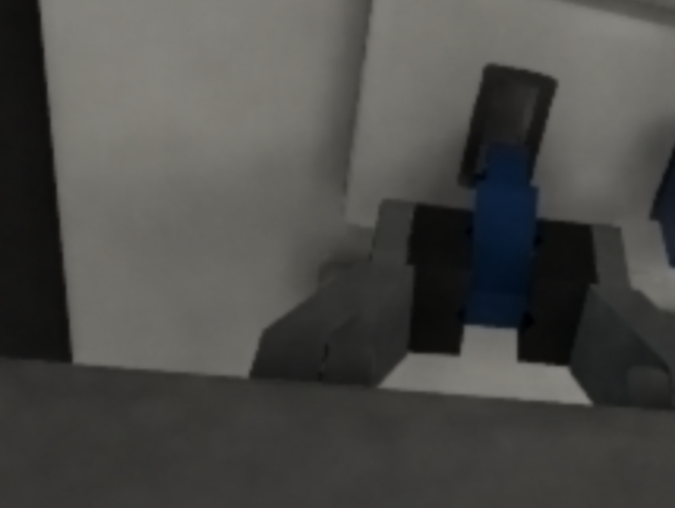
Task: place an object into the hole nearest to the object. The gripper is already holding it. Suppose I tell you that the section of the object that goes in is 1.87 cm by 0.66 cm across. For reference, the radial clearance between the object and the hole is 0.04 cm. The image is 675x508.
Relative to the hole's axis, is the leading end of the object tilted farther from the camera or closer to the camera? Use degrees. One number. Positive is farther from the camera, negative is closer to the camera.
-15
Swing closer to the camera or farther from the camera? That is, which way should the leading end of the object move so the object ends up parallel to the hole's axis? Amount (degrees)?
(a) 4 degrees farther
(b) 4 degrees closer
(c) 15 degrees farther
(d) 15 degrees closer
c
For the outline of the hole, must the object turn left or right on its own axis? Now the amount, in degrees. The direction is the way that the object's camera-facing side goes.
right, 5 degrees
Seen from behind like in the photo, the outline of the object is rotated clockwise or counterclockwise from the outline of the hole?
counterclockwise
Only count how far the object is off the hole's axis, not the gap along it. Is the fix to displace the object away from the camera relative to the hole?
No
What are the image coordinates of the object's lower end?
(502, 180)
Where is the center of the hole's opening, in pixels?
(506, 133)
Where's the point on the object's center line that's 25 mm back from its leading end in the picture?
(495, 302)
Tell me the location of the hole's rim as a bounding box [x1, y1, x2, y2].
[472, 78, 541, 184]
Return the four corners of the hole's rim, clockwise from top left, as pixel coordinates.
(496, 78), (541, 88), (514, 184), (472, 175)
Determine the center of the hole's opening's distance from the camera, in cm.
15.6 cm
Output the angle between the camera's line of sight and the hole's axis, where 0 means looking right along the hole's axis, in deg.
31 degrees
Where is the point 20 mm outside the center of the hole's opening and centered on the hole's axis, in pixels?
(505, 201)
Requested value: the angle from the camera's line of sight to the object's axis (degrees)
49 degrees
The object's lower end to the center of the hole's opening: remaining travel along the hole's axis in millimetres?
3.8 mm
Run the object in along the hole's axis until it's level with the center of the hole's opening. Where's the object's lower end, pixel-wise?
(502, 168)
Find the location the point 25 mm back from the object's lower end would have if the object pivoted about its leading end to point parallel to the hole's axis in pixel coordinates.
(500, 274)
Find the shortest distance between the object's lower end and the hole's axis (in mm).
7.1 mm
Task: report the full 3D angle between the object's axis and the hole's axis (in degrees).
15 degrees
